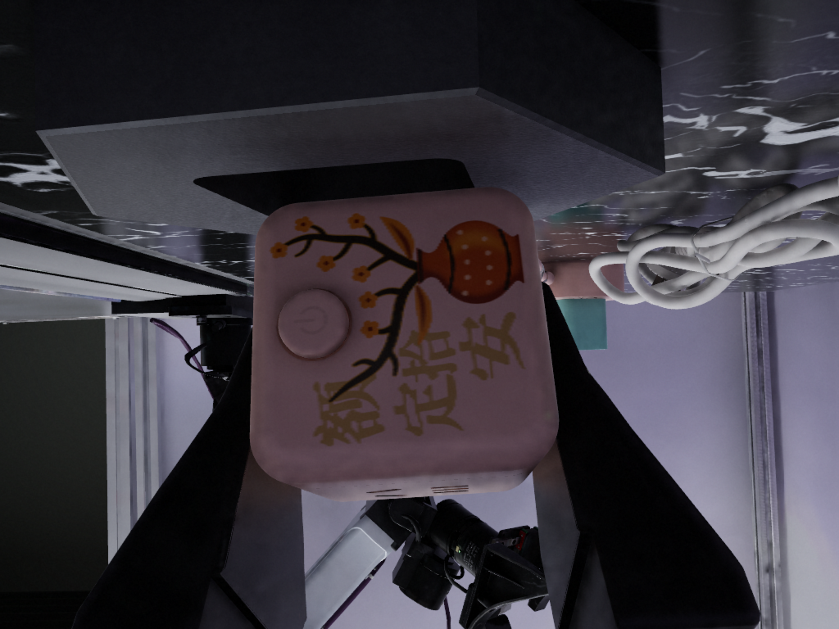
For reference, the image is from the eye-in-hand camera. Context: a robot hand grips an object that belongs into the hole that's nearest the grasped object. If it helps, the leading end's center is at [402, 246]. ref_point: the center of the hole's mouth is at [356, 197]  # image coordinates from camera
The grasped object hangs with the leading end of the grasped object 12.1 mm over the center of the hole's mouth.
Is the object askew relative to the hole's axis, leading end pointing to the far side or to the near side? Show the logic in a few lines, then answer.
If it were straight, the object would be seen about 82° from end-on
It's seen about 64° from end-on
Its back end leans 82 - 64 = 18° to the near side, so its leading end points to the far side
Answer: far side

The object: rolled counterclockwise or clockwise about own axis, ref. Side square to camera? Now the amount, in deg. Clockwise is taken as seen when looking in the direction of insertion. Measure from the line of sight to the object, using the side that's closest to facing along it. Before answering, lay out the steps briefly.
Across its leading end, its midline runs from [303, 254] to [502, 237]
Square to the camera, that would run from [301, 251] to [502, 240]
So it's rolled about 4° counterclockwise
Answer: 4° counterclockwise

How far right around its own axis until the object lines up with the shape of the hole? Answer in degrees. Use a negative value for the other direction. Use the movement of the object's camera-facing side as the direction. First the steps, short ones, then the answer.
Across its leading end, its midline runs from [303, 254] to [502, 237]
Matched to the hole, that would run from [306, 259] to [502, 232]
So it's rolled about 7° right
Answer: -7

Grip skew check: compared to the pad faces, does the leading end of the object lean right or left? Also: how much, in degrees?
0°

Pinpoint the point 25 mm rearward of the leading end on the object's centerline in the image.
[407, 343]

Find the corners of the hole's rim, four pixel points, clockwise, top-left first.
[182, 178], [460, 156], [486, 212], [288, 224]

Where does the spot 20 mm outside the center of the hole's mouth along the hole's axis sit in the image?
[358, 279]

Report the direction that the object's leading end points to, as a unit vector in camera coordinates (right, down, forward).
[-0.06, -0.94, 0.34]

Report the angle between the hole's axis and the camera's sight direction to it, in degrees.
78

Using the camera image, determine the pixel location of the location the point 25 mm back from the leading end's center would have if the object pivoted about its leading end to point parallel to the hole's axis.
[405, 348]
